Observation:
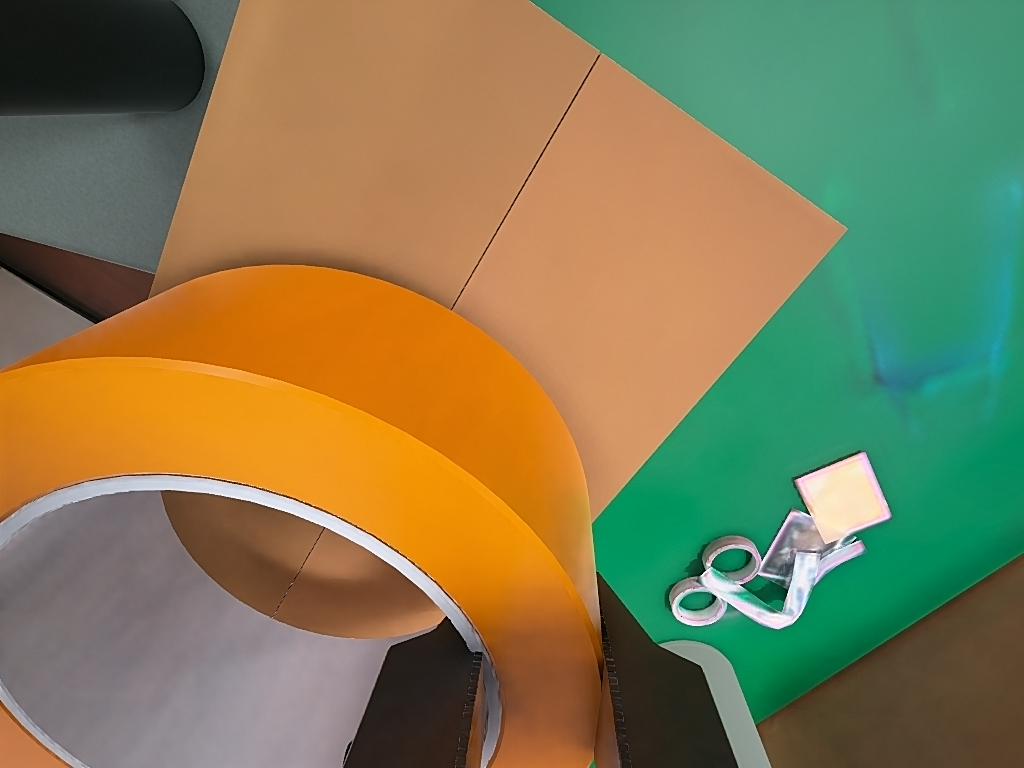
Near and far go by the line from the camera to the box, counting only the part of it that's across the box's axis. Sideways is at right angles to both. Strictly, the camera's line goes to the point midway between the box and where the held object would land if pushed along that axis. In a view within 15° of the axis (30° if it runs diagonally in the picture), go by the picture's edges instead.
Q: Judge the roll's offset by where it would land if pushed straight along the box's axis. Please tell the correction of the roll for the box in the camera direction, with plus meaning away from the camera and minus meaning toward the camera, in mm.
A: +7.3 mm

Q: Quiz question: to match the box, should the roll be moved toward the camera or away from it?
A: Away from it
